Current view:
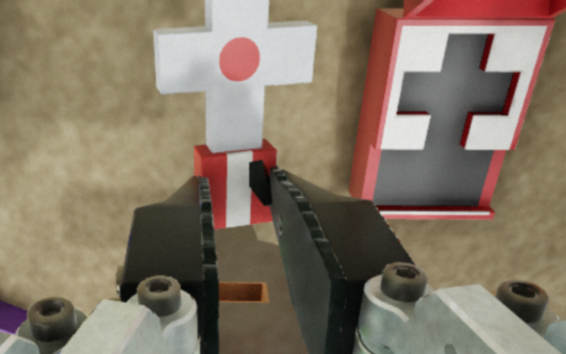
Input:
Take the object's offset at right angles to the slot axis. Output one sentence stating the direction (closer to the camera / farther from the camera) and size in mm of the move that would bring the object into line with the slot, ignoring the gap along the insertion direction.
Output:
Move it 8 mm farther from the camera.
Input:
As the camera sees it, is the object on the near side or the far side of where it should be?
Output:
the near side
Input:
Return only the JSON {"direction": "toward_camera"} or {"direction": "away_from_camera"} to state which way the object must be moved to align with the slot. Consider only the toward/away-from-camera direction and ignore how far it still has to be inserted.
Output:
{"direction": "away_from_camera"}
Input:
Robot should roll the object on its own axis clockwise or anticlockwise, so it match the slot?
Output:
clockwise
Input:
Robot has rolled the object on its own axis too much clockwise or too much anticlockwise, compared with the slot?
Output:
anticlockwise
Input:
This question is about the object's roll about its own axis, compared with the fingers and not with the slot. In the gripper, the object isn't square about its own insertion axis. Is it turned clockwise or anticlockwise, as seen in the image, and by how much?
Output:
anticlockwise, 14°
